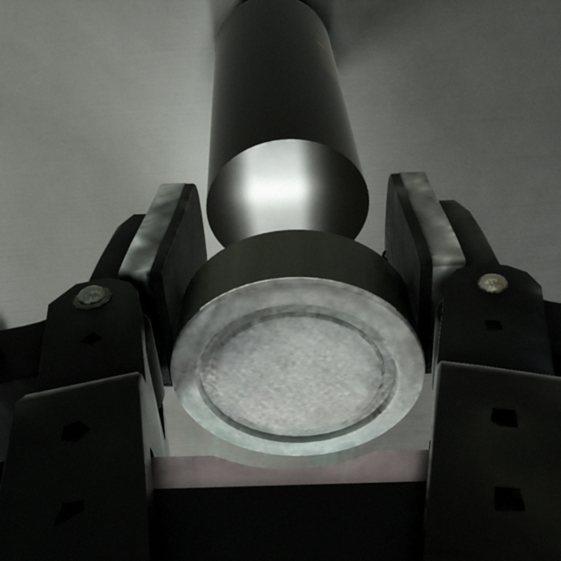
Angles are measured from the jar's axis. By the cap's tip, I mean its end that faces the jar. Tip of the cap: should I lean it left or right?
Left.
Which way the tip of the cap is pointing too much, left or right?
It points too much to the right.
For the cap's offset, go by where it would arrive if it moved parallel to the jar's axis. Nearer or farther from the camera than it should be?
nearer
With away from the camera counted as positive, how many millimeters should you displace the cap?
13.3 mm
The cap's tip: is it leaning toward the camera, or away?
away
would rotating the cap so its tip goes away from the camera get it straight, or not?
no
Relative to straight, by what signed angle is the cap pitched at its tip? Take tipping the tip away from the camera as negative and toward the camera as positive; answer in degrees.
-5°
